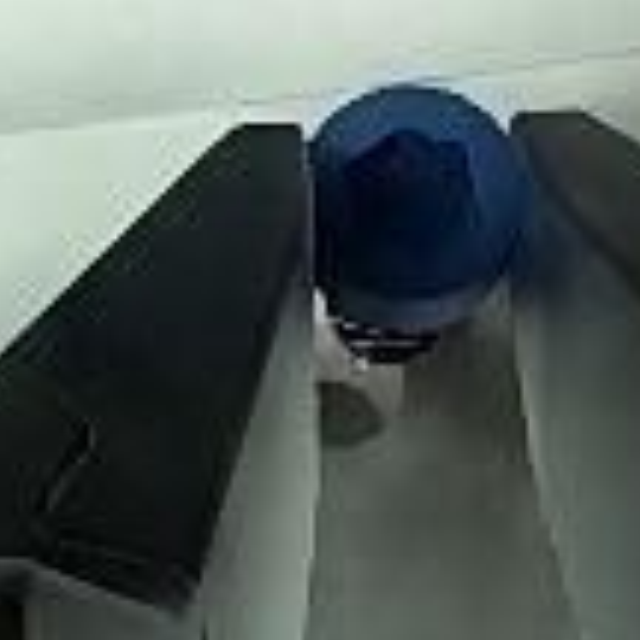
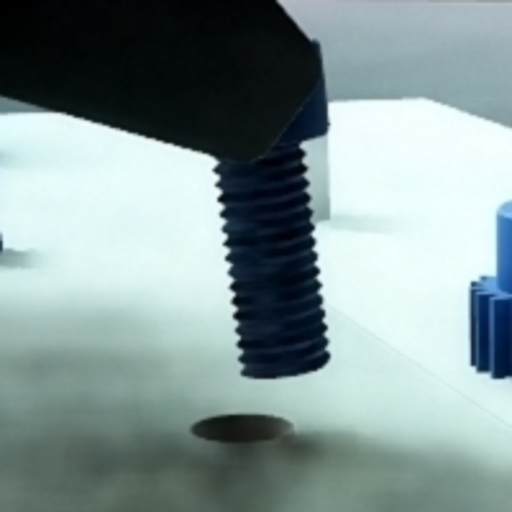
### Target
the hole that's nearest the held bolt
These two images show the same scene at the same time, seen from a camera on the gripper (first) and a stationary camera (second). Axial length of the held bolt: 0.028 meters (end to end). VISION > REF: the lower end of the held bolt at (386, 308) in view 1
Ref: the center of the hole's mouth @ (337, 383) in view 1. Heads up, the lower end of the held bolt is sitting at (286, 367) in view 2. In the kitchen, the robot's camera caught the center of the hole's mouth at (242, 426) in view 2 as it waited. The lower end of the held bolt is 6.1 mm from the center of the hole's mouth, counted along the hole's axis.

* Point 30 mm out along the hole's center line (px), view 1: (371, 233)
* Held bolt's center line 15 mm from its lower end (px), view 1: (398, 252)
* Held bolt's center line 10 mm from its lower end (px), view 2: (271, 256)
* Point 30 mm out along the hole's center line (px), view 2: (232, 93)
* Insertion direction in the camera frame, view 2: [-0.03, 0.96, 0.28]
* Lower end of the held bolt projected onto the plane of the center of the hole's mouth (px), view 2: (287, 433)
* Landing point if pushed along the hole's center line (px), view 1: (378, 335)

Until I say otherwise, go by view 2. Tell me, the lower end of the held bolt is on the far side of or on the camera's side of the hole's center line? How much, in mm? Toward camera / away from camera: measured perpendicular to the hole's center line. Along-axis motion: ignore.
2.4 mm to the camera's side

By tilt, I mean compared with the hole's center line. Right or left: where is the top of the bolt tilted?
left

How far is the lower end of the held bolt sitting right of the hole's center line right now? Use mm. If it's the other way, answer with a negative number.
4.0

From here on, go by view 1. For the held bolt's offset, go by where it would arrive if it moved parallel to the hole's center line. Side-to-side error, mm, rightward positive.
2.0 mm

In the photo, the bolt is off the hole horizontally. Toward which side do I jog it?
The left side
